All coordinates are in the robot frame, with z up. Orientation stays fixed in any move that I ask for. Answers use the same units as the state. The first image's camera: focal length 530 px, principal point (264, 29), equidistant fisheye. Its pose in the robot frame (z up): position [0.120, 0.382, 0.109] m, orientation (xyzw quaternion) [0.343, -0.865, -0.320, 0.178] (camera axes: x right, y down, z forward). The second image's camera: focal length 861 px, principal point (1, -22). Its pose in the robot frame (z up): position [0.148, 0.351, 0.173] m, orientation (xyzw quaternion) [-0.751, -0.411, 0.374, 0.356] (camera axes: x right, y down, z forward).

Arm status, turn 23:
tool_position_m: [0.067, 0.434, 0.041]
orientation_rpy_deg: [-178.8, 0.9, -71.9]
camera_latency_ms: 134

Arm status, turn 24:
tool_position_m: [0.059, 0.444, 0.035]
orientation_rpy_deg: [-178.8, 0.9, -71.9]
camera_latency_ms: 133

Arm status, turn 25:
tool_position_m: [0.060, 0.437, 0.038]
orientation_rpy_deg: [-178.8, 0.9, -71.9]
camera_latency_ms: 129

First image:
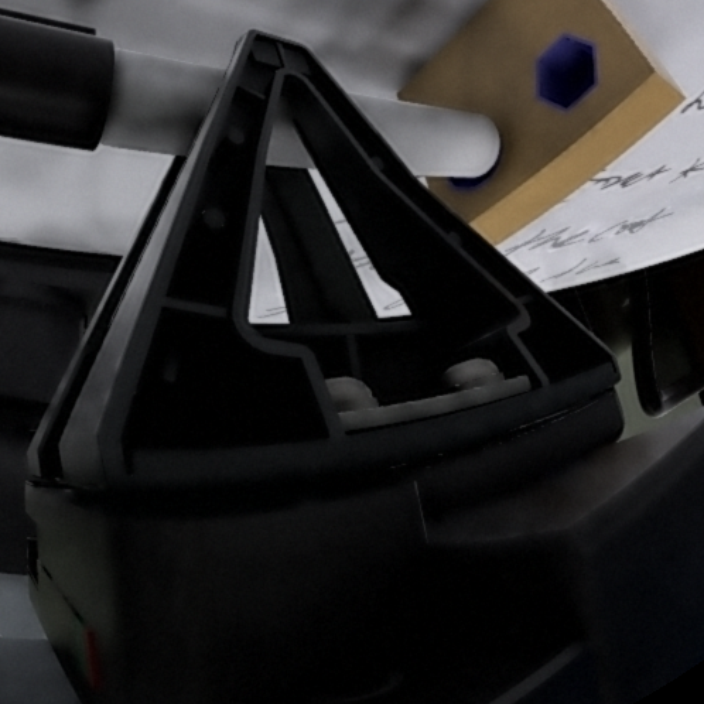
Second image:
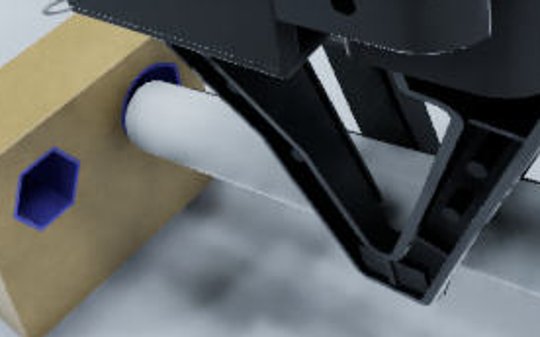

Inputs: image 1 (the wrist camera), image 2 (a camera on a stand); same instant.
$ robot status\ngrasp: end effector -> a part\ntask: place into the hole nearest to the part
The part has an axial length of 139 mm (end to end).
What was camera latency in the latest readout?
129 ms

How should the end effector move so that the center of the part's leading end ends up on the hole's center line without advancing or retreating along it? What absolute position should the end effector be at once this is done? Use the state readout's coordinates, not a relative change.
[0.059, 0.441, 0.038]
